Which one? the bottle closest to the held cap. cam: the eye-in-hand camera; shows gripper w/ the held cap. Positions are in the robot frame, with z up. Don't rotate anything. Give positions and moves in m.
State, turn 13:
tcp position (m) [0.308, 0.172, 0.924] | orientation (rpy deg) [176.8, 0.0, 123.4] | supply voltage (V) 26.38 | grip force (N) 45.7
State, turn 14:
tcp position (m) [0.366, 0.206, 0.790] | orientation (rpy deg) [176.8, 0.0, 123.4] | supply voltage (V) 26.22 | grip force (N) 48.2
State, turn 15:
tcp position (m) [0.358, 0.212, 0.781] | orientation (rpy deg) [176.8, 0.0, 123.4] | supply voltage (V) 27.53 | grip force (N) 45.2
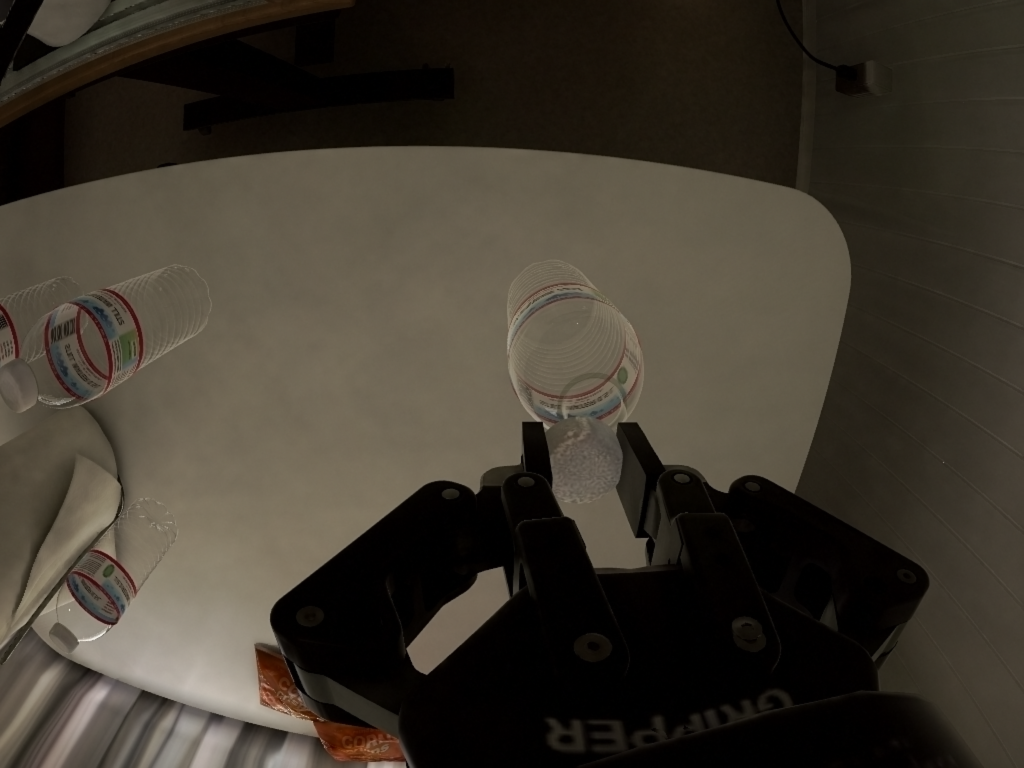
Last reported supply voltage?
27.53 V

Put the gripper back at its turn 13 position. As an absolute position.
[0.308, 0.172, 0.924]

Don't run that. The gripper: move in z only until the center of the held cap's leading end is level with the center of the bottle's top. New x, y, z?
[0.358, 0.212, 0.764]

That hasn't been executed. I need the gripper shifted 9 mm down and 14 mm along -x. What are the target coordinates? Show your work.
Now at [0.358, 0.212, 0.781]
Move by [-0.014, 0.000, -0.009]
x: 0.358 - 0.014 = 0.344
y: 0.212 + 0.000 = 0.212
z: 0.781 - 0.009 = 0.772
So: [0.344, 0.212, 0.772]
